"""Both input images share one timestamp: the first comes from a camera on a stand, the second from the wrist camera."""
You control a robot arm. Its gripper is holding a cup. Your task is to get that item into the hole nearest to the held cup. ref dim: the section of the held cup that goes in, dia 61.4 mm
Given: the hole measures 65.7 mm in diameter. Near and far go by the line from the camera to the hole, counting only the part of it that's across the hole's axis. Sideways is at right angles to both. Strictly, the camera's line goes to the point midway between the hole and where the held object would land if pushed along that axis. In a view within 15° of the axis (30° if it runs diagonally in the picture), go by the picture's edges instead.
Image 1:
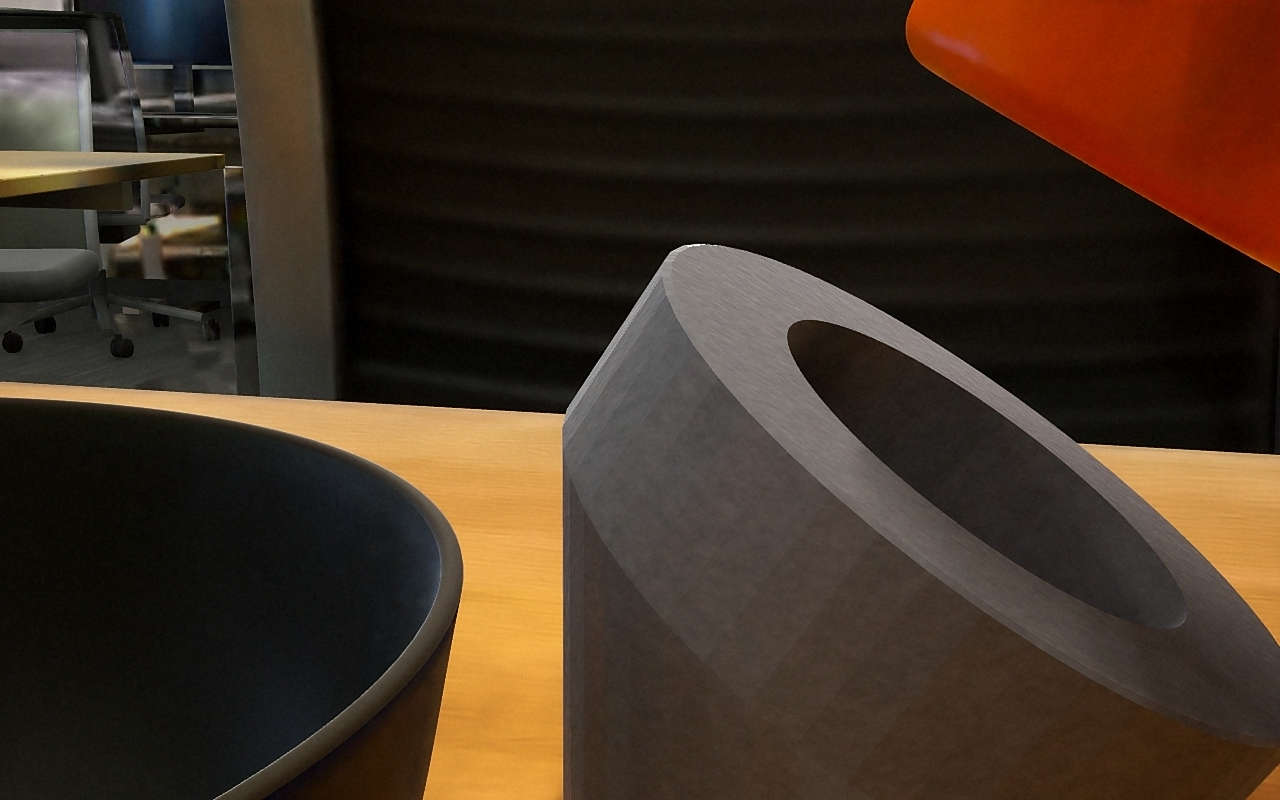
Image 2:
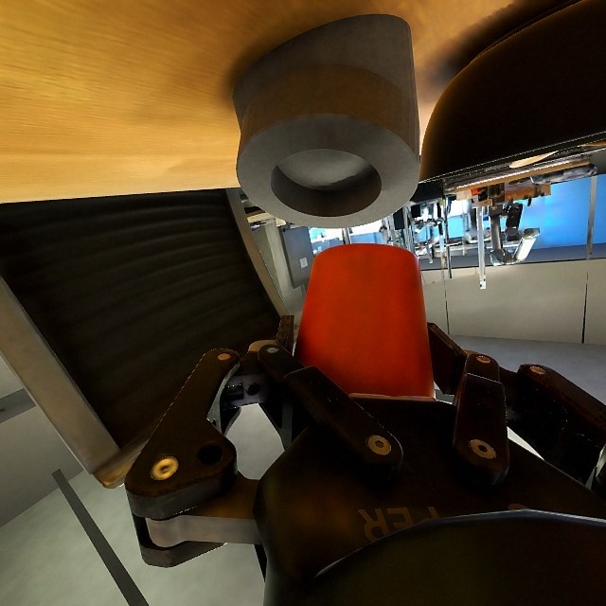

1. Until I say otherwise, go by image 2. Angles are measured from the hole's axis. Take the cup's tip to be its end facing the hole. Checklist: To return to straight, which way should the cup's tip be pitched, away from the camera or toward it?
The tip should be pitched 5° away from the camera.
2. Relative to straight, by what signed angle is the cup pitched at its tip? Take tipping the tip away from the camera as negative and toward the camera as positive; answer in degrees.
+5°
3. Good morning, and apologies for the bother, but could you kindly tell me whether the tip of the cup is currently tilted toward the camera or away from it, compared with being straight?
Toward
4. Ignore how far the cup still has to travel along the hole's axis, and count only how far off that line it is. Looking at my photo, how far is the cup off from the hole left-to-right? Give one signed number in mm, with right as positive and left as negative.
+25.6 mm
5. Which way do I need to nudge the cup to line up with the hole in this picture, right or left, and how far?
Left, 25.6 mm
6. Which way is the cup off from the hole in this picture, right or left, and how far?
Right, 25.6 mm
